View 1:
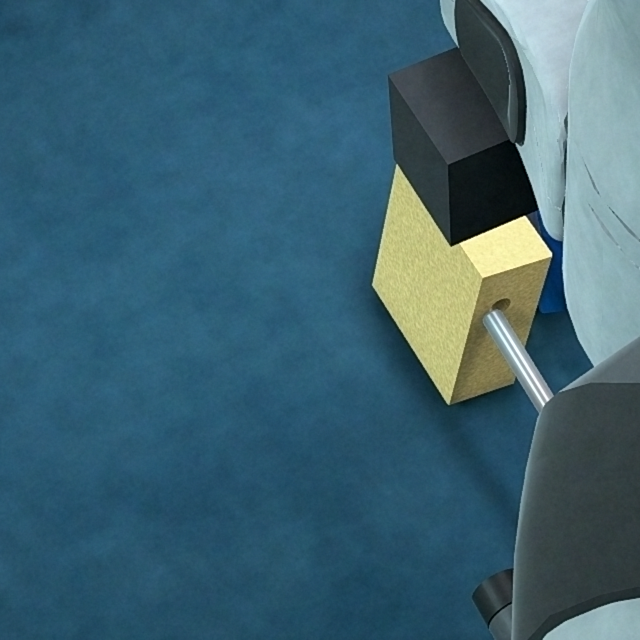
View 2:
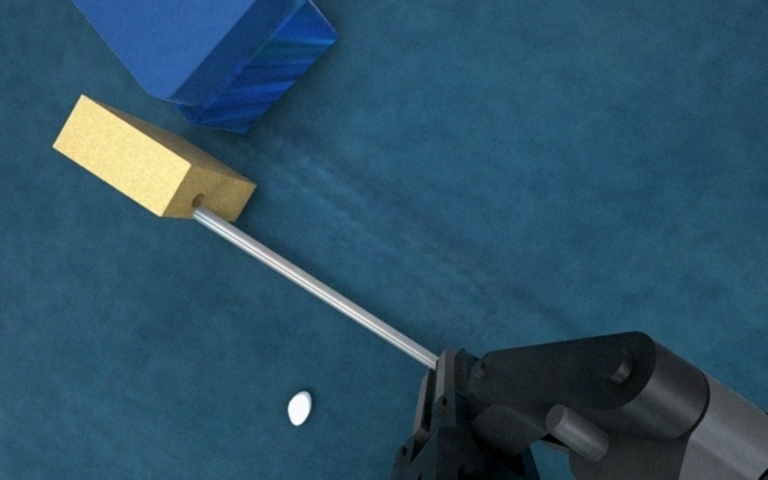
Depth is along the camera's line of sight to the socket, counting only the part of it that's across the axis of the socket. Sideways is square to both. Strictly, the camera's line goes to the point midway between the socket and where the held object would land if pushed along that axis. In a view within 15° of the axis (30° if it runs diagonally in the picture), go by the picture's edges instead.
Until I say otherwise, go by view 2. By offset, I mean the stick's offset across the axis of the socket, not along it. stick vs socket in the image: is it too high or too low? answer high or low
low
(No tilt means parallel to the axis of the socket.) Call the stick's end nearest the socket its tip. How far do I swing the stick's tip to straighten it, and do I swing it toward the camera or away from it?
3°, away from the camera
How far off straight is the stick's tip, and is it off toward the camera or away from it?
3°, toward the camera
